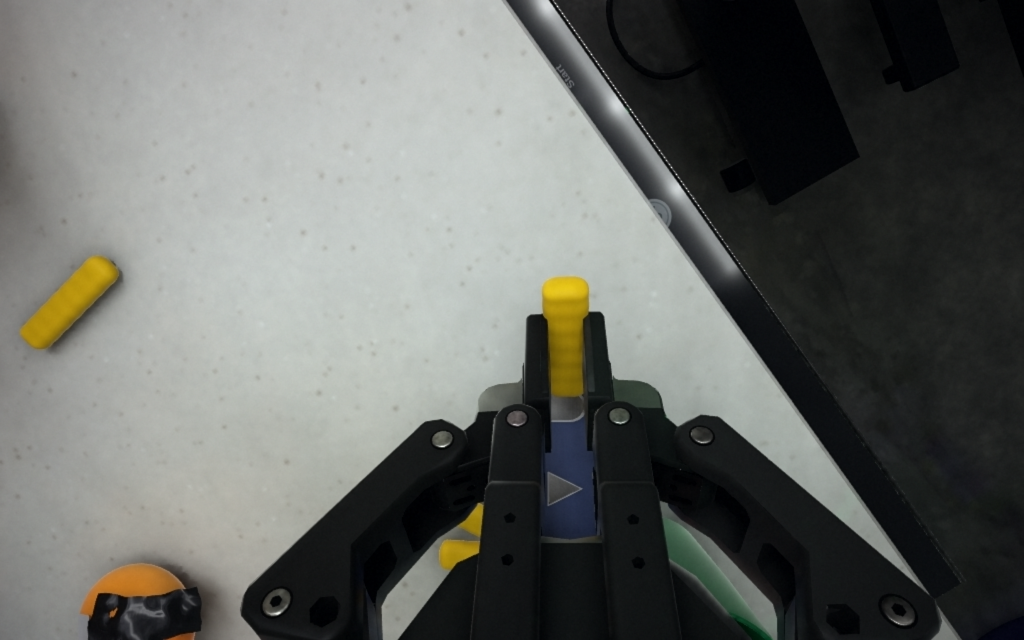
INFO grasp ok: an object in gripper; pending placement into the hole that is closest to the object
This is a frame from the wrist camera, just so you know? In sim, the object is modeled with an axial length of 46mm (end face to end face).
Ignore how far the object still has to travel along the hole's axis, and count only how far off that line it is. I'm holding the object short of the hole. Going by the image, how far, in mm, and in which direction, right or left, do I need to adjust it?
3.0 mm, left
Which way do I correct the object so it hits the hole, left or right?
left
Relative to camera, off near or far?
Near
